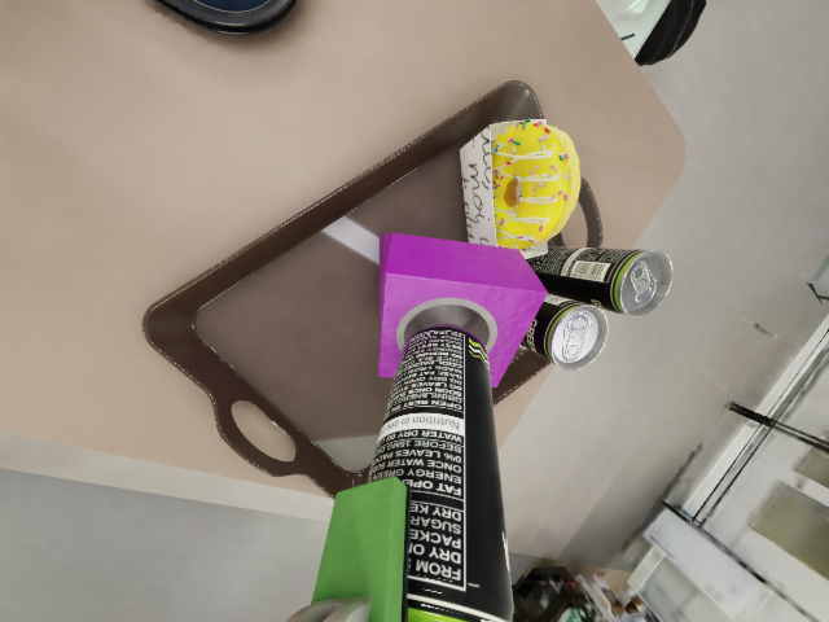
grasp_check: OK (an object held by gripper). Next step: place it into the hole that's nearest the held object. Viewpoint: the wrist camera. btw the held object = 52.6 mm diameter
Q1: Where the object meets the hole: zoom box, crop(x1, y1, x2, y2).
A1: crop(230, 132, 720, 622)
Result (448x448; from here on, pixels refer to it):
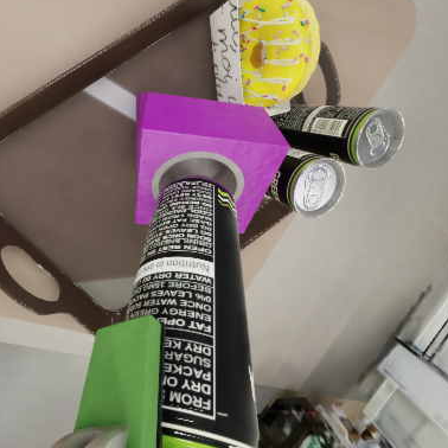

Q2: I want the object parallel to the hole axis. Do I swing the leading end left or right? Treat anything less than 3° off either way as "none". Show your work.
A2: Leading end at (195, 197)
50 mm back along its center line: (190, 264)
If it were straight, that would be at (202, 266)
The difference has a component of 11.9 px left
At about 1.88 px/mm, that's 11.9 / 1.88 = 6.3 mm
Its rear end leans asin(6.3 / 50) = 7° that way, so its leading end points right
Final answer: left

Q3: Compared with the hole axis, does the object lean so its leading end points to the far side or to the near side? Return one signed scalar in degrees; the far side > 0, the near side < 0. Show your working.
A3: If it were straight, the object would be seen about 47° from end-on
It's seen about 45° from end-on
Its rear end leans 47 - 45 = 2° to the near side, so its leading end points to the far side
Final answer: 2

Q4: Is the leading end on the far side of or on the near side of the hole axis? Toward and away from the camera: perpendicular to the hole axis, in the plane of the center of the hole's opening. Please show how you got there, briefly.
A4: Leading end at (195, 197), hole at (197, 188)
Gap along the axis ≈ 5.8 mm
Pushed straight in, it lands at (195, 191)
Its miss has a component of 3.1 px to the far side
Scale that way ≈ 0.99 px/mm
Offset = 3.1 / 0.99 = 3.1 mm
Final answer: far side

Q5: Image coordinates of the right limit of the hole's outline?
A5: (236, 184)

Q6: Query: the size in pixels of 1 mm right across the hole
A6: 1.4

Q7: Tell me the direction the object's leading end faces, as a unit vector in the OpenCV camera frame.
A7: [0.15, -0.60, 0.79]

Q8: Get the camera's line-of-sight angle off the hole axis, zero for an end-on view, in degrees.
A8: 45°
